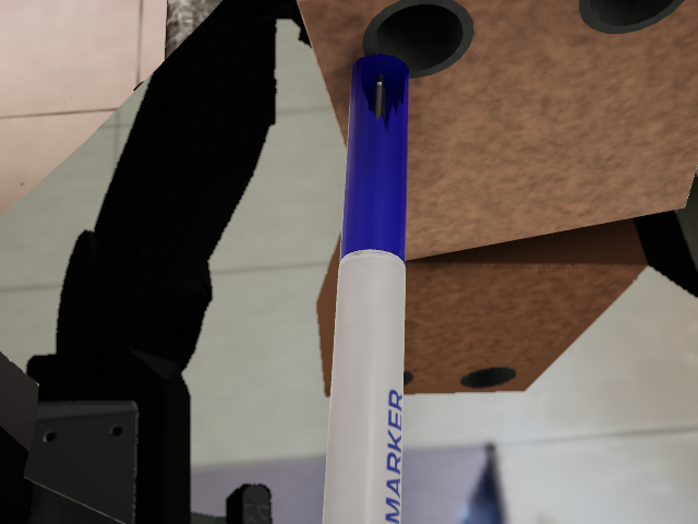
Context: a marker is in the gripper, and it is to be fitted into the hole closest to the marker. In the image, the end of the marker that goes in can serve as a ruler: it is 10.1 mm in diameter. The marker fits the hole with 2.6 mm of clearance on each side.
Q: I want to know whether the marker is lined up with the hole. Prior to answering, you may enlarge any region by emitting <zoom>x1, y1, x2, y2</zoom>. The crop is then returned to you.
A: <zoom>210, 0, 550, 340</zoom>
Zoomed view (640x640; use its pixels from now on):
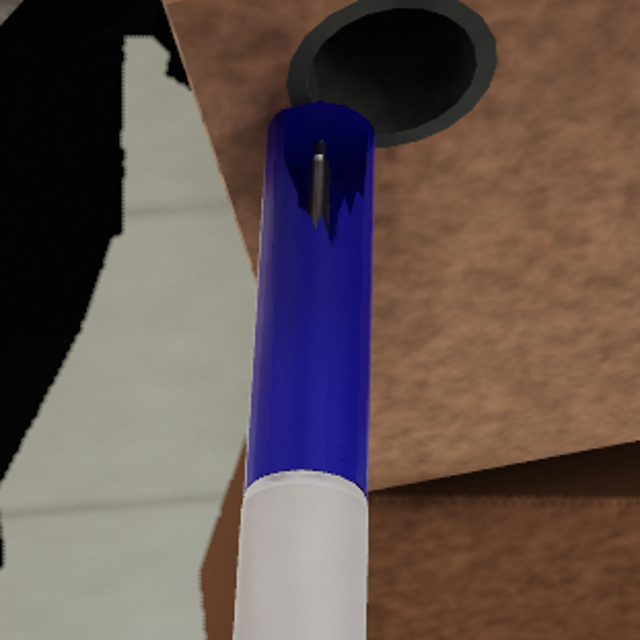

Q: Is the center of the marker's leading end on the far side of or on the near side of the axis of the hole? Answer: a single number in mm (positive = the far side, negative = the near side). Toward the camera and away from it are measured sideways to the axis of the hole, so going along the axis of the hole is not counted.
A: +5.1

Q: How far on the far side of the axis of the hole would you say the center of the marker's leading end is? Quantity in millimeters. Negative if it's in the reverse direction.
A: +5.1

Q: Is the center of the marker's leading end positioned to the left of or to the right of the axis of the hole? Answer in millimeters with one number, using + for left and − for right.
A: +7.4

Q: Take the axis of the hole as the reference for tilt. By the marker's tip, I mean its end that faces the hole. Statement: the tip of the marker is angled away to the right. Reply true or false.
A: true

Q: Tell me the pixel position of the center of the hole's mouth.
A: [391, 74]

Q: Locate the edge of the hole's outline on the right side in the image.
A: [477, 56]

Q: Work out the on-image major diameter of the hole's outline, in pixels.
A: 172

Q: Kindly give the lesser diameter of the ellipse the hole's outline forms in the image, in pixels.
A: 122

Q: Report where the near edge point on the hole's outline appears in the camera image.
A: [382, 10]

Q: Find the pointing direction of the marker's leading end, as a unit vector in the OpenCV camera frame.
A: [0.05, -0.88, 0.47]

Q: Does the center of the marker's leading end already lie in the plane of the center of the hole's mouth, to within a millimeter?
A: yes

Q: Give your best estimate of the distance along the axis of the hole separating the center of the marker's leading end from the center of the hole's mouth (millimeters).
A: 0.9

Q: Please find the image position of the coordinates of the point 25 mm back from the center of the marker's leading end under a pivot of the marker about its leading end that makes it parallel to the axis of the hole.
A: [356, 355]

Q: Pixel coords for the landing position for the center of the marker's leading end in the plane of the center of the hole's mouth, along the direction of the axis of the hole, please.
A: [319, 129]

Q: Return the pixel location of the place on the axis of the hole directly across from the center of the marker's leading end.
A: [393, 81]
